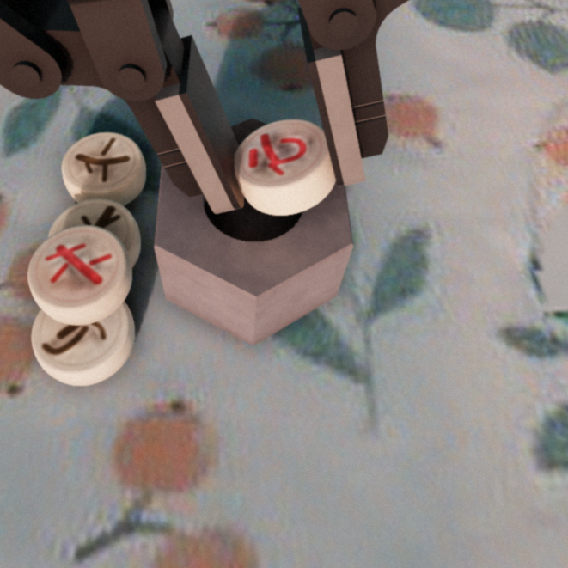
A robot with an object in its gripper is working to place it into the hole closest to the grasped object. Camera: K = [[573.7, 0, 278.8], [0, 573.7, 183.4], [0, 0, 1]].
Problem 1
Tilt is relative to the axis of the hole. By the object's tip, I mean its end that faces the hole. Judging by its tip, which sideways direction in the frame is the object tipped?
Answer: Right
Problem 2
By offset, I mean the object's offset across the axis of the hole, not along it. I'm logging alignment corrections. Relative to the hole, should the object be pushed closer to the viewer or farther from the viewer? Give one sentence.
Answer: It should be pushed closer to the viewer.
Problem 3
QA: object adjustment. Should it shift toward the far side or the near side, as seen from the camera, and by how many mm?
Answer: Near side, 3 mm
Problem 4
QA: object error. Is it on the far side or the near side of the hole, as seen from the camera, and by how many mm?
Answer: Far side, 3 mm
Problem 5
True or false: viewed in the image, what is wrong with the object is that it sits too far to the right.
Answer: True
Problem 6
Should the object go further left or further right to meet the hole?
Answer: left
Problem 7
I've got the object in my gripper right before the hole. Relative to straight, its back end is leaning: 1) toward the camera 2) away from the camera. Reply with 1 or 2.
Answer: 2
